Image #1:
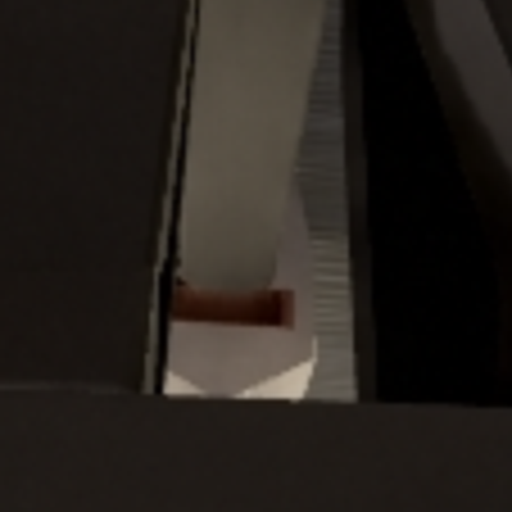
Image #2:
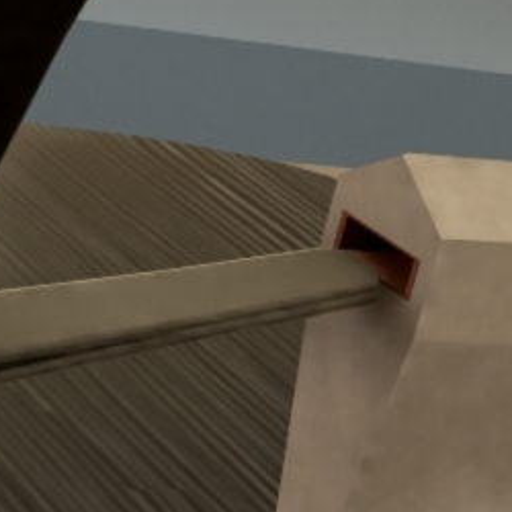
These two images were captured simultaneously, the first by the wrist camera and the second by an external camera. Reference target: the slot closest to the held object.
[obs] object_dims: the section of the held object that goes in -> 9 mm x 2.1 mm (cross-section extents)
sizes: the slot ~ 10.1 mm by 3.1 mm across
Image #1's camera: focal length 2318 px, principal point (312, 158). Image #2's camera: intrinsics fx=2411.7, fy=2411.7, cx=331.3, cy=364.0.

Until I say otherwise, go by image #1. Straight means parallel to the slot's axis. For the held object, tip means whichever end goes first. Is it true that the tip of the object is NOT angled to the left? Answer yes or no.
yes

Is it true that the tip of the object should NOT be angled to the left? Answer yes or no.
no
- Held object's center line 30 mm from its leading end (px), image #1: (251, 40)
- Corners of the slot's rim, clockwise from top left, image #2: (347, 215), (414, 259), (404, 295), (338, 249)
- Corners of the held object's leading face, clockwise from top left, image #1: (178, 271), (271, 276), (271, 294), (177, 290)
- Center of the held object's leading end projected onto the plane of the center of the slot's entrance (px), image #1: (224, 286)

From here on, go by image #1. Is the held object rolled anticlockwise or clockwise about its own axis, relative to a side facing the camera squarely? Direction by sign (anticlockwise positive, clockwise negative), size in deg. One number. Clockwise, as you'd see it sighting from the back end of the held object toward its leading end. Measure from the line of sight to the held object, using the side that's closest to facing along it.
+4.3

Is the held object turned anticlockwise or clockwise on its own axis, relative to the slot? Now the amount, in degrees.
Clockwise, 0.7°

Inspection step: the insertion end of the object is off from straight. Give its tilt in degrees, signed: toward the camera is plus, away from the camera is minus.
8.4°

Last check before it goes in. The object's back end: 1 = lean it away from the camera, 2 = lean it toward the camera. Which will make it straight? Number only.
2
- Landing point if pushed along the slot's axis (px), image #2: (369, 273)
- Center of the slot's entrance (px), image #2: (375, 254)
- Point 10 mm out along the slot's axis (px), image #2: (276, 249)
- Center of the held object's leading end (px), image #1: (225, 283)
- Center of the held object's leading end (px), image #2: (363, 272)
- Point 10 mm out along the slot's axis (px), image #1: (238, 249)
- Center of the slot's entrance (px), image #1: (223, 304)
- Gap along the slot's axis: 1 mm

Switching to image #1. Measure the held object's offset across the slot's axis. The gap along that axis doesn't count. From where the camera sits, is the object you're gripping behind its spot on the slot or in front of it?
Behind

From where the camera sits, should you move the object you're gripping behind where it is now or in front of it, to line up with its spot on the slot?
In front

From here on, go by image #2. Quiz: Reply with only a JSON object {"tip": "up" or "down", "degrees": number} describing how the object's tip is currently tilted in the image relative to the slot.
{"tip": "up", "degrees": 10.0}

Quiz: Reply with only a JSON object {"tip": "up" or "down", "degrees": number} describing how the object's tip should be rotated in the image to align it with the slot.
{"tip": "down", "degrees": 10.0}
